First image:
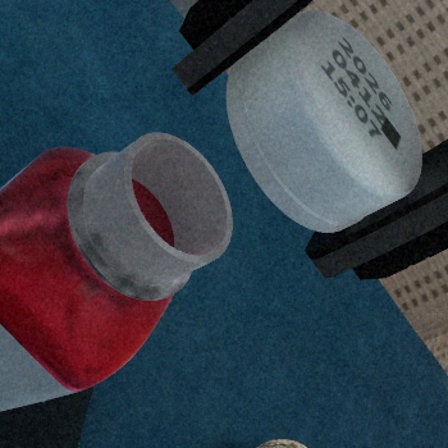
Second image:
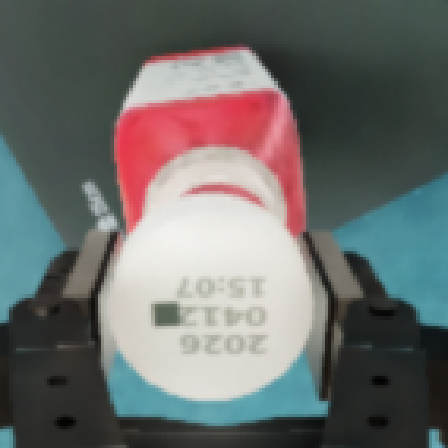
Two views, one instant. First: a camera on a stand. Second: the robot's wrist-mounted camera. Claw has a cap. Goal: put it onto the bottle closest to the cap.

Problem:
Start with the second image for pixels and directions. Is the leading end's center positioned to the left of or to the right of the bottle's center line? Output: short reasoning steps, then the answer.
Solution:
Leading end at (209,284), bottle at (217,237)
Gap along the axis ≈ 34.4 mm
Pushed straight on, it lands at (207,227)
Its miss has a component of 9.2 px left
Scale that way ≈ 3.89 px/mm
Offset = 9.2 / 3.89 = 2.4 mm
So: Left

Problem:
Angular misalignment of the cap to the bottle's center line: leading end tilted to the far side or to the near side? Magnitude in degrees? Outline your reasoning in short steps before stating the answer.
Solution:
Leading end at (209,284)
10 mm back along its center line: (210,301)
If it were straight, that would be at (210,305)
The difference has a component of 4.0 px to the near side
At about 4.42 px/mm, that's 4.0 / 4.42 = 0.9 mm
Its rear end leans asin(0.9 / 10) = 5° that way, so its leading end points to the far side
So: 5° to the far side

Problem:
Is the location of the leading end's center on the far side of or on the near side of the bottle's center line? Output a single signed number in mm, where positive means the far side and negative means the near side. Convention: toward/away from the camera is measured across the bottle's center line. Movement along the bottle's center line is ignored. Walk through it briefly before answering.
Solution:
The second image: leading end at (209,284), bottle at (217,237)
The first image: leading end at (299,138), bottle at (182,195)
Let g be the gap along the axis, d the offset away from the second image's camera, and s the offset to the right in the second image
s ≈ -2.4 mm
In the second image it looks 9.8 mm out along the axis: 0.37 g + 0.93 d + 0.02 s = 9.8
In the first image it looks 25.5 mm out along the axis: 0.79 g + 0.6 d - 0.13 s = 25.5
Solving: g = 34.2 mm, d = -3.0 mm
So: -3.0
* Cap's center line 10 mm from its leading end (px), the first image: (337,114)
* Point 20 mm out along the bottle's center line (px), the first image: (245,155)
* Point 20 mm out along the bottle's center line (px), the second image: (219,269)
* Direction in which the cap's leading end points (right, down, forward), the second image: [-0.01, -0.11, 0.99]
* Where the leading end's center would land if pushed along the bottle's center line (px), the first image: (183,209)

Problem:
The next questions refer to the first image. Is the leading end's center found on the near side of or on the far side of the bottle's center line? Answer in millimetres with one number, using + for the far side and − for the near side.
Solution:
-2.4

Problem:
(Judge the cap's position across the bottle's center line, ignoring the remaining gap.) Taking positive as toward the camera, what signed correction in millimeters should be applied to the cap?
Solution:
-2.4 mm

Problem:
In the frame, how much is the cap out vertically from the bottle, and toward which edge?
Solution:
3.0 mm, toward the bottom edge

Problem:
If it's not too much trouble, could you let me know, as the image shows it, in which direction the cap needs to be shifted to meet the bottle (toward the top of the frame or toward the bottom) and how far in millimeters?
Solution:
Toward the top of the frame, 3.0 mm
